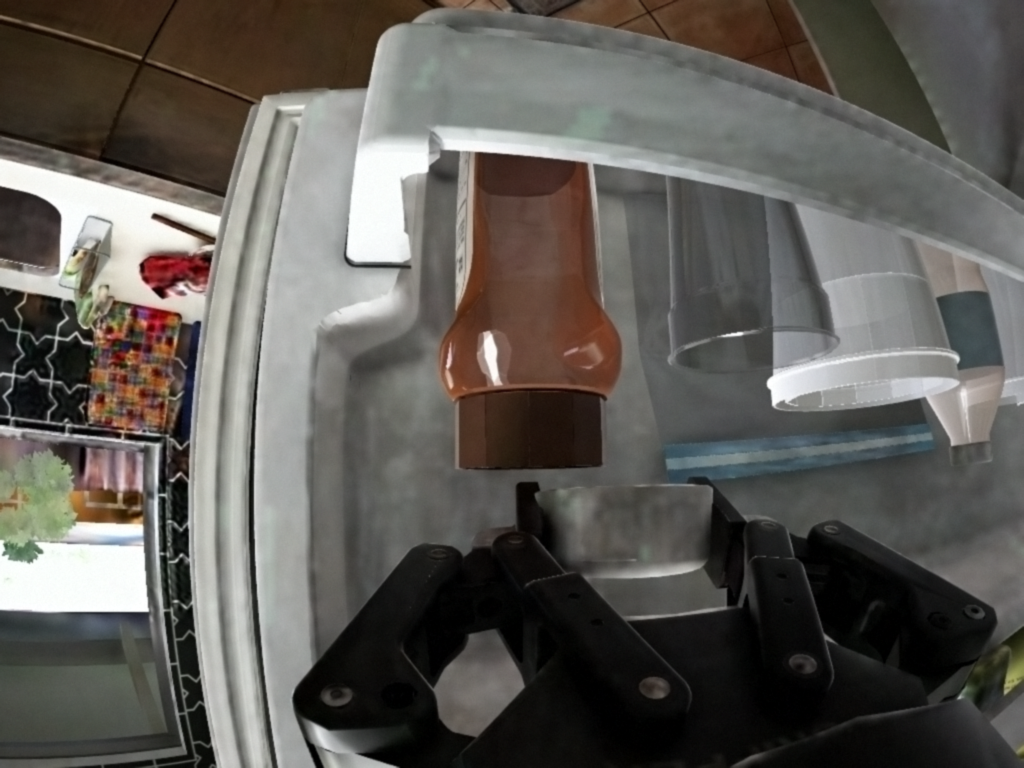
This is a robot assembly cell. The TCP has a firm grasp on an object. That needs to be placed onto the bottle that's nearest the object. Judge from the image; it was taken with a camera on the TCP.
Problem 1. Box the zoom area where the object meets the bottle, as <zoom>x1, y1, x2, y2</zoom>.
<zoom>240, 148, 860, 768</zoom>
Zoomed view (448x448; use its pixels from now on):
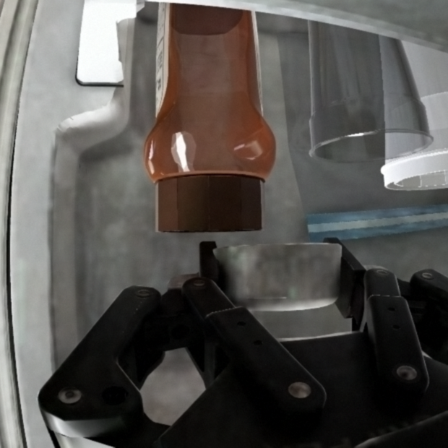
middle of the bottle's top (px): [210, 231]
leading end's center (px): [277, 248]
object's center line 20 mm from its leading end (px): [277, 295]
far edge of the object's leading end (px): [272, 251]
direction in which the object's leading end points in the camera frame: [0.01, -0.96, 0.27]
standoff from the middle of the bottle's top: 7.8 mm
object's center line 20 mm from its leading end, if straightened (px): [277, 295]
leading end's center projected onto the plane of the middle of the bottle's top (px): [276, 229]
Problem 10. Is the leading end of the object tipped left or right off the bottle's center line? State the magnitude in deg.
right, 1°
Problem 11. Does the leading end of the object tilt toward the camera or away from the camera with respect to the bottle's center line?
away
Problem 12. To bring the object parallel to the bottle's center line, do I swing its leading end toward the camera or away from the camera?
toward
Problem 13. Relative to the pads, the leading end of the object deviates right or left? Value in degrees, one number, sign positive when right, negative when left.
+1
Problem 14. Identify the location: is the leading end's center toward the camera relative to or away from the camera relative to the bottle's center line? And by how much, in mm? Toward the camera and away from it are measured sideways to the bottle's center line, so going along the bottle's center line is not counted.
Can't tell exactly from this view: probably between 7.0 mm toward and 13.0 mm away. A closer look or another angle would help.
